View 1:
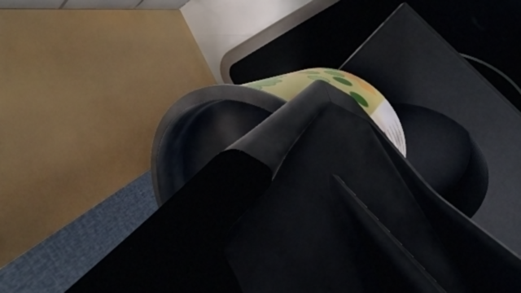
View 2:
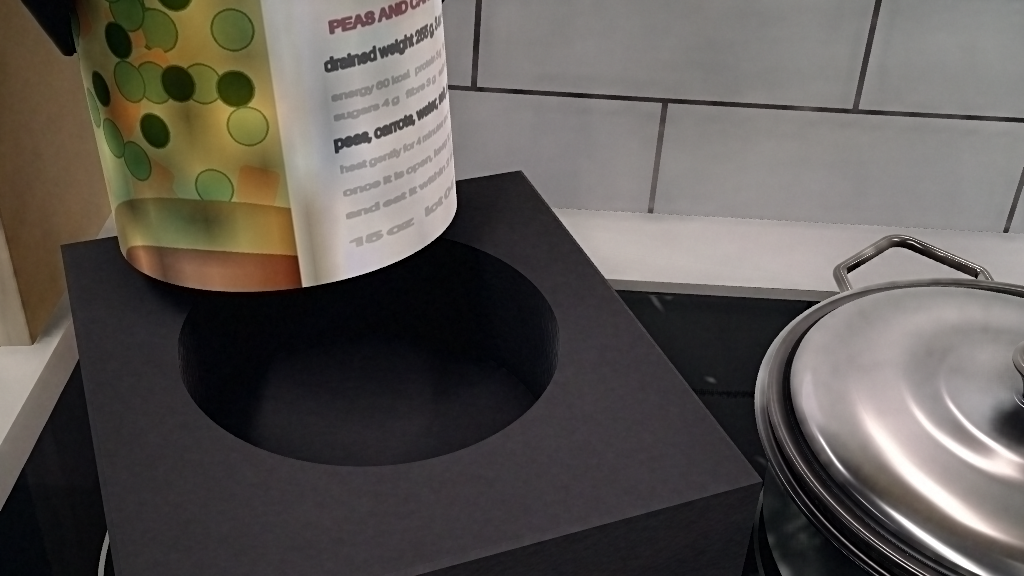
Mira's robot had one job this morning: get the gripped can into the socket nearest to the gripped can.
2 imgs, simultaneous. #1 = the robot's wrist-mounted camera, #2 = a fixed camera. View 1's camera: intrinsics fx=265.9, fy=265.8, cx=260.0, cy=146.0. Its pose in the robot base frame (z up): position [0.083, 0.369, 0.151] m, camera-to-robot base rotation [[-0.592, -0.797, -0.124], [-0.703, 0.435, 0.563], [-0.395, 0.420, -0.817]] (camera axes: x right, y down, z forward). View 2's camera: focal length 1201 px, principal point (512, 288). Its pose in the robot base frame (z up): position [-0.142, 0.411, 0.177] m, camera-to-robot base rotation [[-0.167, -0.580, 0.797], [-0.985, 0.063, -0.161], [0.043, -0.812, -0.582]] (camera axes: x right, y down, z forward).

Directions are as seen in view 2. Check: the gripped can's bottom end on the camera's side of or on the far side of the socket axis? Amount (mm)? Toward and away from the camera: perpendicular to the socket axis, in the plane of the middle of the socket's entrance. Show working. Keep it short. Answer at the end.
View 2: leading end at (291, 215), socket at (371, 333)
View 1: leading end at (318, 148), socket at (386, 180)
Let g be the gap along the axis, d the offset away from view 2's camera, and s the offset to the right in view 2
s ≈ -13.5 mm
In view 2 it looks 23.0 mm out along the axis: 0.79 g + 0.61 d + 0.02 s = 23.0
In view 1 it looks -11.5 mm out along the axis: 0.52 g - 0.75 d - 0.41 s = -11.5
Solving: g = 7.8 mm, d = 28.1 mm
Final answer: 28.1 mm to the far side
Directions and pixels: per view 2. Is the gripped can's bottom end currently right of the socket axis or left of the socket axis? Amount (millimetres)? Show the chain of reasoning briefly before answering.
Leading end at (291, 215), socket at (371, 333)
Gap along the axis ≈ 7.7 mm
Pushed straight in, it lands at (293, 248)
Its miss has a component of 73.4 px left
Scale that way ≈ 5.45 px/mm
Offset = 73.4 / 5.45 = 13.5 mm
Final answer: 13.5 mm left
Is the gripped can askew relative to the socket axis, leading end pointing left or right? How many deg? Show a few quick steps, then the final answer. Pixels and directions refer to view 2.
Leading end at (291, 215)
30 mm back along its center line: (268, 62)
If it were straight, that would be at (280, 70)
The difference has a component of 11.9 px left
At about 5.74 px/mm, that's 11.9 / 5.74 = 2.1 mm
Its tail end leans asin(2.1 / 30) = 4° that way, so its leading end points right
Final answer: 4 degrees right
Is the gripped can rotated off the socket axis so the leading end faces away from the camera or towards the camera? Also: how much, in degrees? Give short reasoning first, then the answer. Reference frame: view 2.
Leading end at (291, 215)
30 mm back along its center line: (268, 62)
If it were straight, that would be at (280, 70)
The difference has a component of 11.1 px away from the camera
At about 2.45 px/mm, that's 11.1 / 2.45 = 4.5 mm
Its tail end leans asin(4.5 / 30) = 9° that way, so its leading end points towards the camera
Final answer: 9 degrees towards
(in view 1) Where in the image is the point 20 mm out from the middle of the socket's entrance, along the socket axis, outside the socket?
(385, 210)
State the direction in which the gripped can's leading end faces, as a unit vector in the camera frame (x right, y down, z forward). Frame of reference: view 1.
[0.53, -0.32, 0.79]
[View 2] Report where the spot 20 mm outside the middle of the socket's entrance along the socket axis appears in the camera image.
(369, 238)
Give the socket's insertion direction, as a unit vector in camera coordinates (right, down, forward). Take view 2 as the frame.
[-0.04, 0.81, 0.58]
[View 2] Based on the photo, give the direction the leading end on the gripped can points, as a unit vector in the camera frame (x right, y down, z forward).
[0.05, 0.88, 0.46]
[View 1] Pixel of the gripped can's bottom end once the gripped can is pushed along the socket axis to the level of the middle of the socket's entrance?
(321, 140)
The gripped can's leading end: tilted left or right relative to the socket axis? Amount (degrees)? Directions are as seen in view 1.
9 degrees right
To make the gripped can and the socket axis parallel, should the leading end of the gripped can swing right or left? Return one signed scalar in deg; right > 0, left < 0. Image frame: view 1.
-9
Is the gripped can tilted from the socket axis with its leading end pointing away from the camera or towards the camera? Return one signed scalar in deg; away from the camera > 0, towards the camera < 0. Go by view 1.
4
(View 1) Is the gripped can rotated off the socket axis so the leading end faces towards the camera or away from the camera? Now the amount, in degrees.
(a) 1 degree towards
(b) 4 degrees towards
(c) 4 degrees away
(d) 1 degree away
c
